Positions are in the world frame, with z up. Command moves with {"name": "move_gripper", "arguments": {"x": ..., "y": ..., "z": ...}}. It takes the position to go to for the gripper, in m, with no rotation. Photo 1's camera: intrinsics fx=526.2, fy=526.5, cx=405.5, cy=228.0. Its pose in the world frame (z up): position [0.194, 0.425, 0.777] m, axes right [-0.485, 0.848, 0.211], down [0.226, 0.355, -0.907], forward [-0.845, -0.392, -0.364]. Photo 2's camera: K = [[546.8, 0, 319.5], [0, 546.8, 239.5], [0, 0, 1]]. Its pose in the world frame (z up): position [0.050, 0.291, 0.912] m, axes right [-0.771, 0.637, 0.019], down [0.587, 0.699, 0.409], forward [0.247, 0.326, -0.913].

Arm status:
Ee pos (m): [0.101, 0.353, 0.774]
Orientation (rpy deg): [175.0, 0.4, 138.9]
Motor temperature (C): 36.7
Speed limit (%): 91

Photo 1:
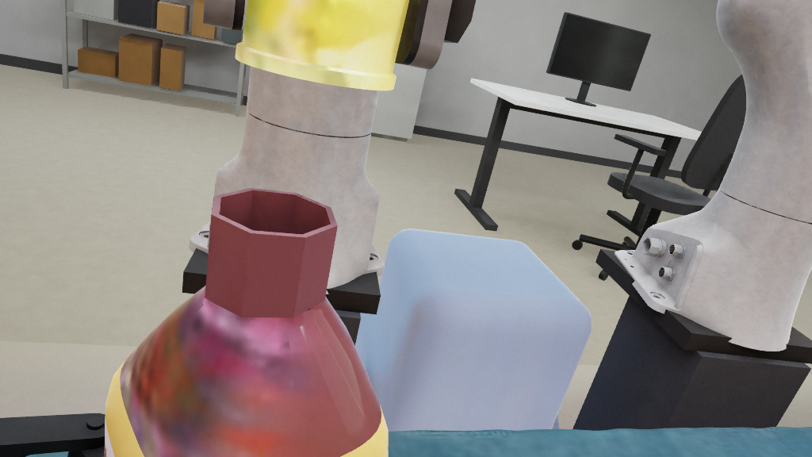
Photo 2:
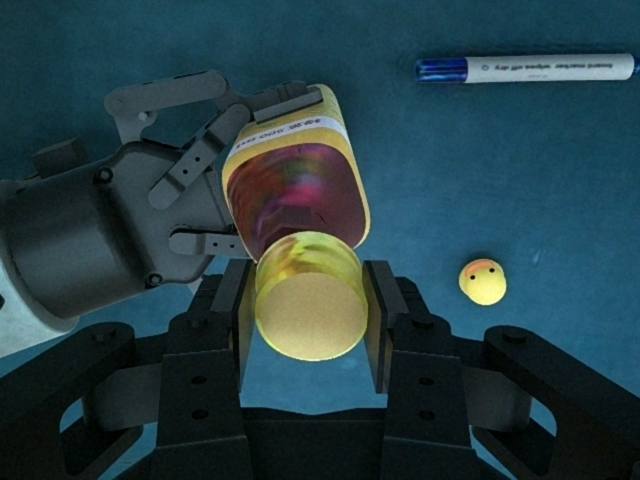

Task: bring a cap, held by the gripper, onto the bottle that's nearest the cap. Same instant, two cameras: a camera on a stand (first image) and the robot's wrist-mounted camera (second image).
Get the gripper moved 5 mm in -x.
{"name": "move_gripper", "arguments": {"x": 0.096, "y": 0.353, "z": 0.774}}
